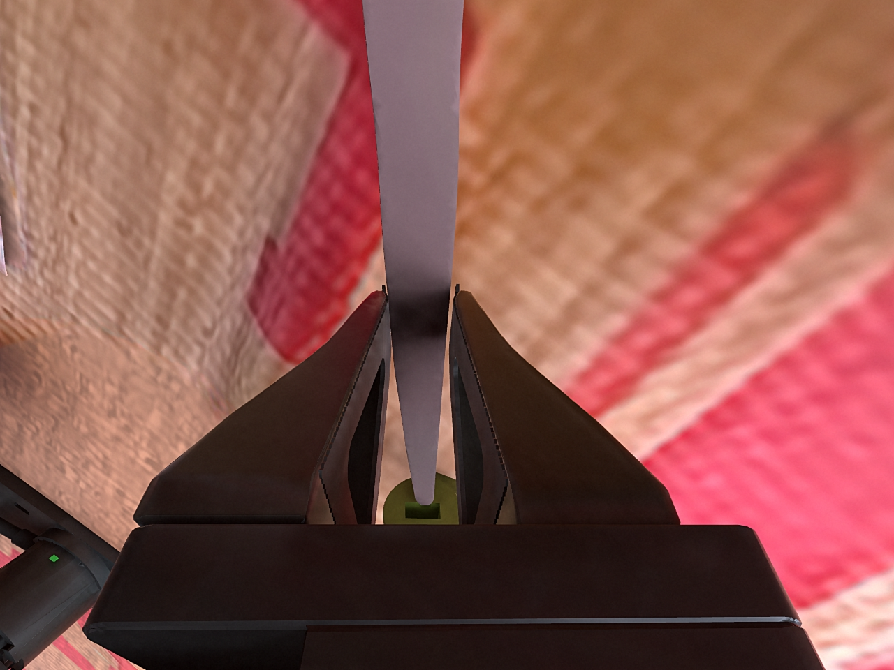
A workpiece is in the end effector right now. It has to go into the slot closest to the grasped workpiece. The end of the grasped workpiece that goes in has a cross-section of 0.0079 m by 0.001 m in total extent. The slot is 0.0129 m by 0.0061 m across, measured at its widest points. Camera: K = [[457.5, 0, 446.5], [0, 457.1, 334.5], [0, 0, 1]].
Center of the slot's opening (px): (422,510)
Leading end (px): (424,504)
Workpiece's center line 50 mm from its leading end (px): (423,398)
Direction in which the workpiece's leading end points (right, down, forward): [-0.02, 0.84, 0.54]
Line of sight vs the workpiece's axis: 37 deg

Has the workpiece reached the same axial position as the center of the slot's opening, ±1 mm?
Yes
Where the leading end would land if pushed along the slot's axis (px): (424,505)
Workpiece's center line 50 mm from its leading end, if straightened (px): (432,415)

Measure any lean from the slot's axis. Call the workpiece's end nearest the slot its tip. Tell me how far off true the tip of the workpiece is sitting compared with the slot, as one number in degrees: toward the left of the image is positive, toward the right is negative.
-4°

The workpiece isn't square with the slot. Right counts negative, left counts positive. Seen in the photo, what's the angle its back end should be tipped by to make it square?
-4°

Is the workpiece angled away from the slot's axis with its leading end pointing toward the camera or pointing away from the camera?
Toward

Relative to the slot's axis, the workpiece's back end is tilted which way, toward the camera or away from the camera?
Away

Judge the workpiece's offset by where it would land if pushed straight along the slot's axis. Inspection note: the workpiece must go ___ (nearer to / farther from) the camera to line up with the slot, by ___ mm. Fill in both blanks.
Nearer to, 1.9 mm

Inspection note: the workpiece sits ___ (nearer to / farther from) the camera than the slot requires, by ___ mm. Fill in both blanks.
Farther from, 1.9 mm
